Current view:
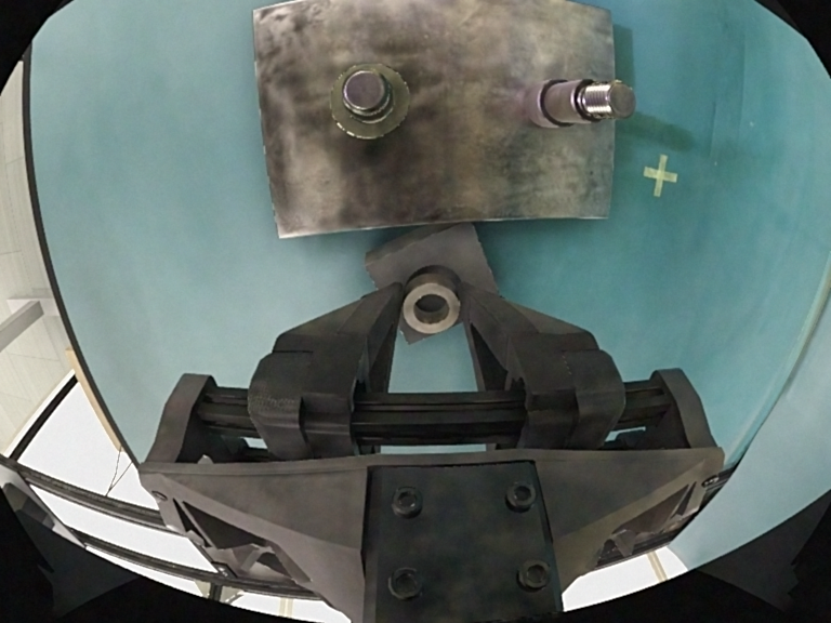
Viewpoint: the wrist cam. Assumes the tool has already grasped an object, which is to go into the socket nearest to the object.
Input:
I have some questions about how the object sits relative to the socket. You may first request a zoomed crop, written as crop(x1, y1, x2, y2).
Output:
crop(360, 240, 480, 360)
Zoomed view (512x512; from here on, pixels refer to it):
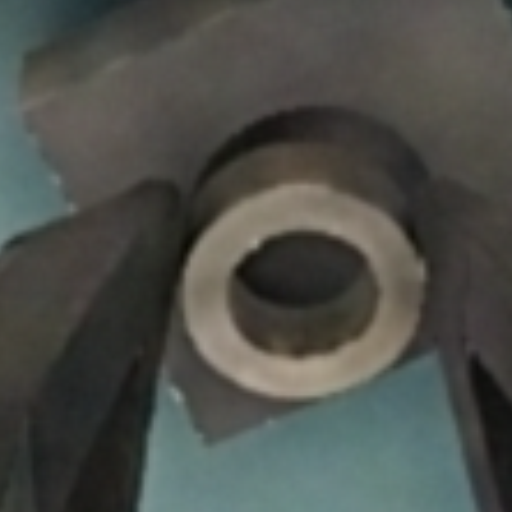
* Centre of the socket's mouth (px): (312, 224)
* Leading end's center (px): (298, 247)
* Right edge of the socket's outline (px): (435, 192)
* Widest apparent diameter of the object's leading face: 234 px
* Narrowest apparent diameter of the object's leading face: 204 px
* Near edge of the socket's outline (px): (282, 110)
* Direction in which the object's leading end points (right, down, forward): [-0.01, -0.51, 0.86]
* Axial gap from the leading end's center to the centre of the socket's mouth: 6 mm
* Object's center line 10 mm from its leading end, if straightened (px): (309, 290)
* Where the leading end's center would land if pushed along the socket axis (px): (293, 224)
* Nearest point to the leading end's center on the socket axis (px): (319, 247)

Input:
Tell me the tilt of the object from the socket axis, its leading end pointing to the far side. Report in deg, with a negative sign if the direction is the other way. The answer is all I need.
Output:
-2
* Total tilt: 5°
